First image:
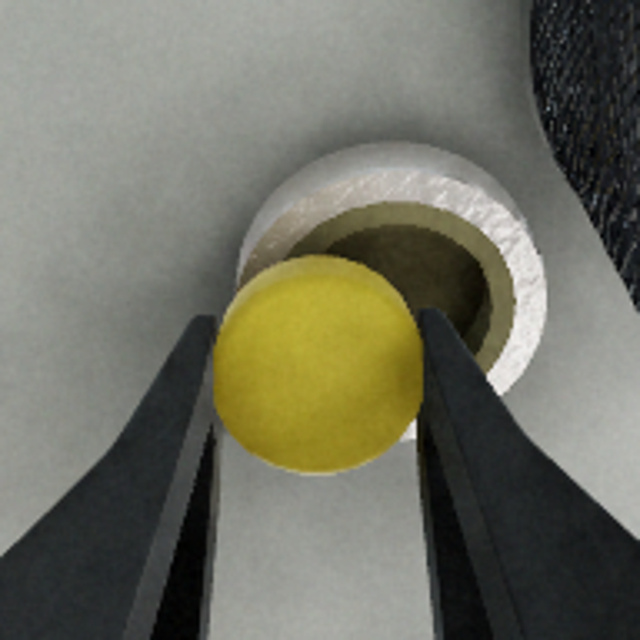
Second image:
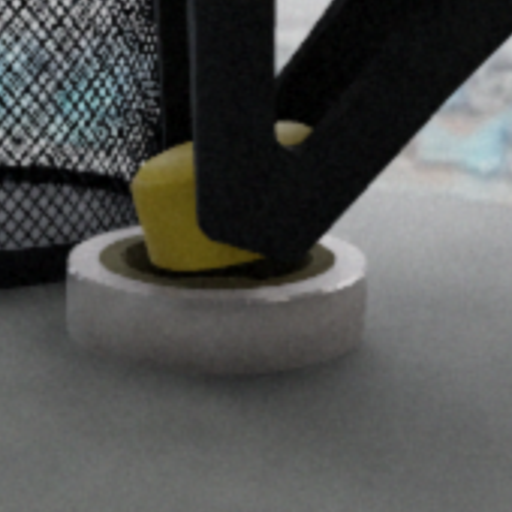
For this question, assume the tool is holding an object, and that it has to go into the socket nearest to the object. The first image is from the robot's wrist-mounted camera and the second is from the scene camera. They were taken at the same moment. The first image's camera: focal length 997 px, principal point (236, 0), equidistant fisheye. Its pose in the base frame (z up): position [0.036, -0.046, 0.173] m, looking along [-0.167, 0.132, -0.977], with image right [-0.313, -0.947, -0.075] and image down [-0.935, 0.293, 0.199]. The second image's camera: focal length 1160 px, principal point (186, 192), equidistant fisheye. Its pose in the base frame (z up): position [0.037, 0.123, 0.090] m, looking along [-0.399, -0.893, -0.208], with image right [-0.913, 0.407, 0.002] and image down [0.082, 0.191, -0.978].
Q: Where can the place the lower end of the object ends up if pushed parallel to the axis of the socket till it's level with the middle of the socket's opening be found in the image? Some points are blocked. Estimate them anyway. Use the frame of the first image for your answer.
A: (317, 331)
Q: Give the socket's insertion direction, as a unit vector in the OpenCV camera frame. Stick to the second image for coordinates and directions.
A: [0.00, 0.98, 0.21]
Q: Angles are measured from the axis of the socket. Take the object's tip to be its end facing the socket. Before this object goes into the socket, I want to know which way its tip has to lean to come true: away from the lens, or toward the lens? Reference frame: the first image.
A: Toward the lens
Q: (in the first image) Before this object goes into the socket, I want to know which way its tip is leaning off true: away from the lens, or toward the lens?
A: Away from the lens
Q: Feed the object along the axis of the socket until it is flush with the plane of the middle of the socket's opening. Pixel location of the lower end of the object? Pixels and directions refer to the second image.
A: (244, 274)
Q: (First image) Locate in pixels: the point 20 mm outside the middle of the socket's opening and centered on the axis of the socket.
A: (401, 391)
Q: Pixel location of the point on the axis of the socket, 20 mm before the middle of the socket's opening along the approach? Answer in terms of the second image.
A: (218, 129)
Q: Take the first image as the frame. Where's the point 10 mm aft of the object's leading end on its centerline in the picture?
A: (318, 374)
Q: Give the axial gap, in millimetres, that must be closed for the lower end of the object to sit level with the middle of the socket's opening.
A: 6.4 mm
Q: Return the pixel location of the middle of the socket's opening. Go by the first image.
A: (392, 316)
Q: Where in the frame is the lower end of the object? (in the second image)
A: (244, 232)
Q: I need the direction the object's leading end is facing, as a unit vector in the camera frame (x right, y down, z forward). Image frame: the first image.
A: [0.07, 0.06, 1.00]
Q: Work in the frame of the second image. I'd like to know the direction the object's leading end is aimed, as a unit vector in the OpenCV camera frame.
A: [0.25, 0.94, 0.23]
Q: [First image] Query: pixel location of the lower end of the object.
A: (317, 353)
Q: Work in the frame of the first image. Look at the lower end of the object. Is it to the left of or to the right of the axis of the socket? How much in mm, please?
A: left, 11.1 mm
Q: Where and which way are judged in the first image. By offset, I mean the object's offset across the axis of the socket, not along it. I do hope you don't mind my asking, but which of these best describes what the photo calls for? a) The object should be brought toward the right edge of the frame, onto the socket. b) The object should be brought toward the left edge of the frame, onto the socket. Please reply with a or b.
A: a
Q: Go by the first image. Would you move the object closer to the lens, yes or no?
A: Yes
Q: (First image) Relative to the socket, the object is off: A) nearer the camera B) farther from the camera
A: B
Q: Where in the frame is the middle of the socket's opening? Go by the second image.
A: (217, 255)
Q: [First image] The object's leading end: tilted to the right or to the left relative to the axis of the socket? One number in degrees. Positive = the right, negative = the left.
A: -1
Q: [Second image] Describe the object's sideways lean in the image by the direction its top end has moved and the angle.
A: Left, 15°
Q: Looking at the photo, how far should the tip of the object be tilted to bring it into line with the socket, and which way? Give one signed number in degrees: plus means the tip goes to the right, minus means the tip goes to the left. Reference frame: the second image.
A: -15°
